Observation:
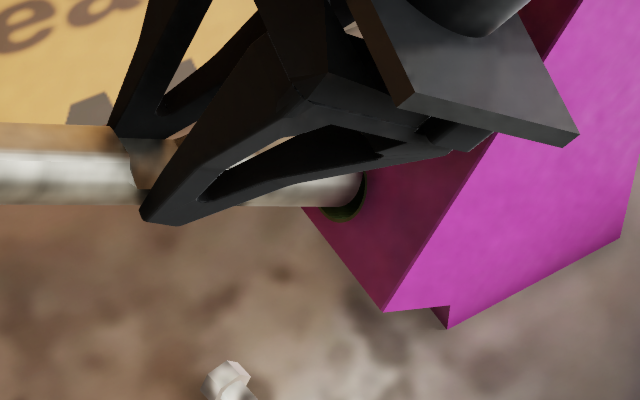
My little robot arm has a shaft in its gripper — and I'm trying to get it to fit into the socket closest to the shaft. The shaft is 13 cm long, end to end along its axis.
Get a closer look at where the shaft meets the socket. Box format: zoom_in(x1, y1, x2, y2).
zoom_in(250, 70, 420, 240)
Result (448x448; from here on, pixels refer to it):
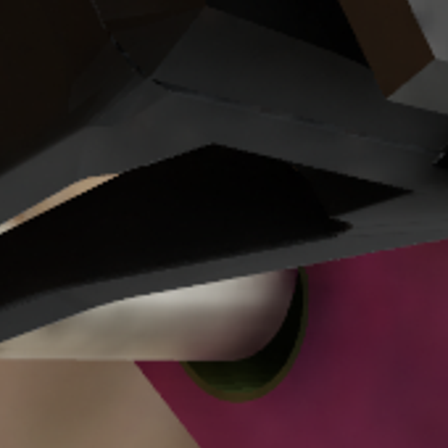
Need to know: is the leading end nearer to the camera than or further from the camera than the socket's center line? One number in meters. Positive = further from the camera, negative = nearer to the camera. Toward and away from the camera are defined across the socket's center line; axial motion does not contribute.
-0.0030
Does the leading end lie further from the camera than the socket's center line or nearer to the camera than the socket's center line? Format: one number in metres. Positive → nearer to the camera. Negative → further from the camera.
+0.0030
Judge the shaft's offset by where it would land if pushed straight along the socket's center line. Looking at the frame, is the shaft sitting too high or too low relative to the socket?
Too high
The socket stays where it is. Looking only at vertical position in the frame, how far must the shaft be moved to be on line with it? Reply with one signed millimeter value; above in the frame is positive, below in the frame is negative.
-3.2 mm
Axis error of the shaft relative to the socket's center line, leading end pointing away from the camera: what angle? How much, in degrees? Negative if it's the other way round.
-1.8
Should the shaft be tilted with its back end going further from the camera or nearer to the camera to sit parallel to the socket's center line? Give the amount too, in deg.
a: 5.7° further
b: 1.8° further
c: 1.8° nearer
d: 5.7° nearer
c
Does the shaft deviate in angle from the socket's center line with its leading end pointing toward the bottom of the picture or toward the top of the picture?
Down
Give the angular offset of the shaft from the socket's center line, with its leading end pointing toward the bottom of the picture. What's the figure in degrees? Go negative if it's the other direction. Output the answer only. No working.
+2.8
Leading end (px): (242, 265)
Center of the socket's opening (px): (234, 296)
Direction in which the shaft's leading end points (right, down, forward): [0.75, 0.01, 0.66]
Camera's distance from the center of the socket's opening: 59.0 cm
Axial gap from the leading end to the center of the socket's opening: 0.0015 m
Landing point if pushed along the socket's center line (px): (252, 265)
